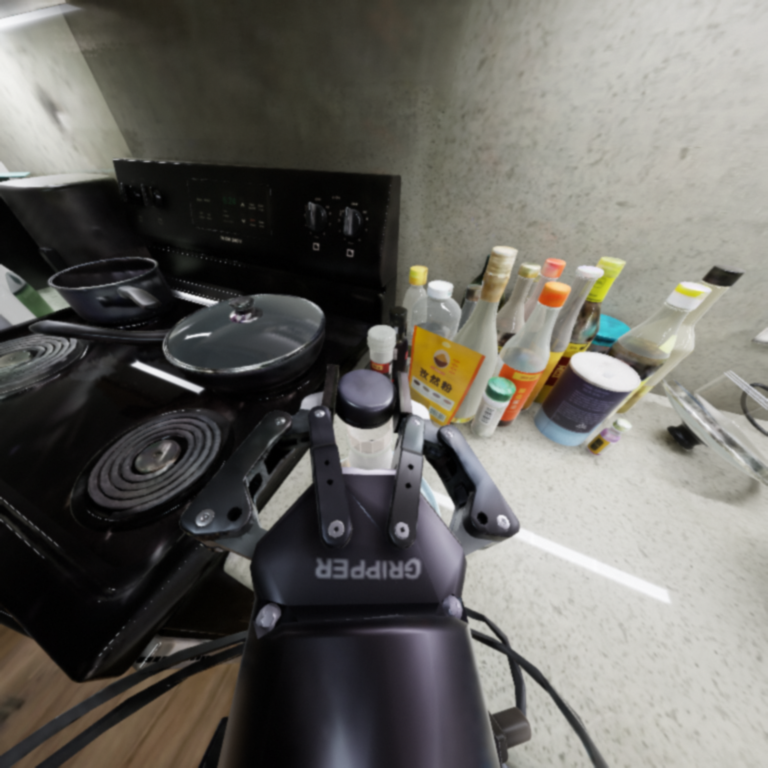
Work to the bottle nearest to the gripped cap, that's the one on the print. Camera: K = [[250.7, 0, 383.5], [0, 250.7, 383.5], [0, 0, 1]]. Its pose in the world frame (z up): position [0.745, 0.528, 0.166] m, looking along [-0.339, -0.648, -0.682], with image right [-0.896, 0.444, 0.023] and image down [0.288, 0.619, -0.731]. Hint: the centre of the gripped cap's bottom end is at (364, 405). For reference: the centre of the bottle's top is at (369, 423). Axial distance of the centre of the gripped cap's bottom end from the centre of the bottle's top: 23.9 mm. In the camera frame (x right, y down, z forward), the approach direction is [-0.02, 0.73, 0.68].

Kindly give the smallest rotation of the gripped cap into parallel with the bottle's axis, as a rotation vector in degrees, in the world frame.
[3, 9, 0]
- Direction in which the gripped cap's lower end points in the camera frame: [-0.18, 0.73, 0.65]
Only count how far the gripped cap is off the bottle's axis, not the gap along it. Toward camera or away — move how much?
3.5 mm away from the camera.
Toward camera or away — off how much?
3.5 mm toward the camera.
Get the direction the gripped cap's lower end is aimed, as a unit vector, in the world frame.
[0.15, -0.05, -0.99]
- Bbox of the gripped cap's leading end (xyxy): [333, 385, 393, 429]
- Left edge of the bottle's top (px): (346, 424)
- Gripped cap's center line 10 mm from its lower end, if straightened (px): (363, 395)
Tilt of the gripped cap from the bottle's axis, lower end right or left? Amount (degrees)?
Left, 9 degrees
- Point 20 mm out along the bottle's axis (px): (369, 405)
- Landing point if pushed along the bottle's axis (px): (365, 426)
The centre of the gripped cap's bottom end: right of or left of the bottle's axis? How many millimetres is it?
Left, 3.5 mm
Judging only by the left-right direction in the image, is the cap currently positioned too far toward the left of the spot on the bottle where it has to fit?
Yes
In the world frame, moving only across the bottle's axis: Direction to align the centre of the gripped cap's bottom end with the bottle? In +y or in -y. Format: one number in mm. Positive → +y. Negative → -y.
-1.9
